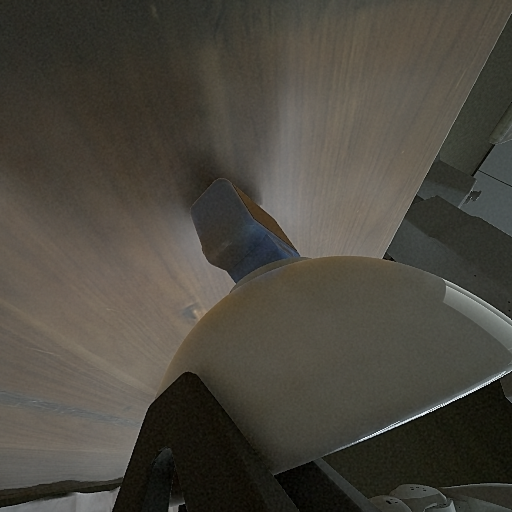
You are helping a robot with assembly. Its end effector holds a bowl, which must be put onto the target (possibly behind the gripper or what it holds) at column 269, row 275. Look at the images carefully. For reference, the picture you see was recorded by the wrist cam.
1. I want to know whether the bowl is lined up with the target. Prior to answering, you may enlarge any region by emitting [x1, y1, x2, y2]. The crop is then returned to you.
[200, 210, 460, 470]
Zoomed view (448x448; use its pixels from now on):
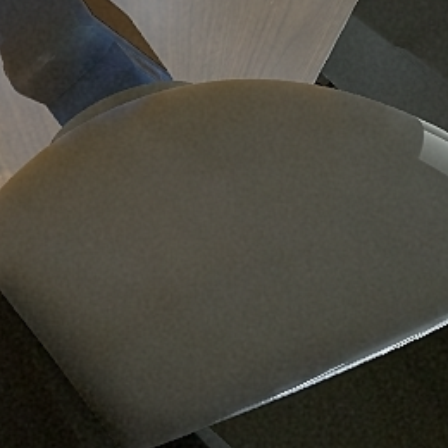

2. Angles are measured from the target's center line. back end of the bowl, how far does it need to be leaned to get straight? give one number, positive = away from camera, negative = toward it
-3.9°

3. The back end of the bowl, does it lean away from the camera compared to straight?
Yes

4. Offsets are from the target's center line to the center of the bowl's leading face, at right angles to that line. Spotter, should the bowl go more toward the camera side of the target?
Yes

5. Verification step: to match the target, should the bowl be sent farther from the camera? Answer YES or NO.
NO

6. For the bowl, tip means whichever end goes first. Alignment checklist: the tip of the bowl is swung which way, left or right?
right

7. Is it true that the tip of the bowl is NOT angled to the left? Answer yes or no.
yes

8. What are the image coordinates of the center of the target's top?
x=119, y=112

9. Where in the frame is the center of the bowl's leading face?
x=130, y=134

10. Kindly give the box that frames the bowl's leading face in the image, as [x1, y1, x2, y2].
[46, 80, 209, 176]

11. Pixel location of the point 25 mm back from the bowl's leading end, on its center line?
x=160, y=207

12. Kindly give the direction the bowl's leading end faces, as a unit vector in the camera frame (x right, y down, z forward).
[-0.31, -0.77, 0.55]

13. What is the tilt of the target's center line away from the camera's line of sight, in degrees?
57.7

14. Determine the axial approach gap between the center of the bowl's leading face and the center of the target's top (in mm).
8.3

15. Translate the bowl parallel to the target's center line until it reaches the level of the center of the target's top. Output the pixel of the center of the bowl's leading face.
x=119, y=115

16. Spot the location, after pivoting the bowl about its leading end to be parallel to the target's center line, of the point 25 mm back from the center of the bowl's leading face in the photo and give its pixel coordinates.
x=168, y=201

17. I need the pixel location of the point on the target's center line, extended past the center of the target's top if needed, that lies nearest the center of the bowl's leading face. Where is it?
x=130, y=131

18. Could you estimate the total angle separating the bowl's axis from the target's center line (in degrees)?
7.8
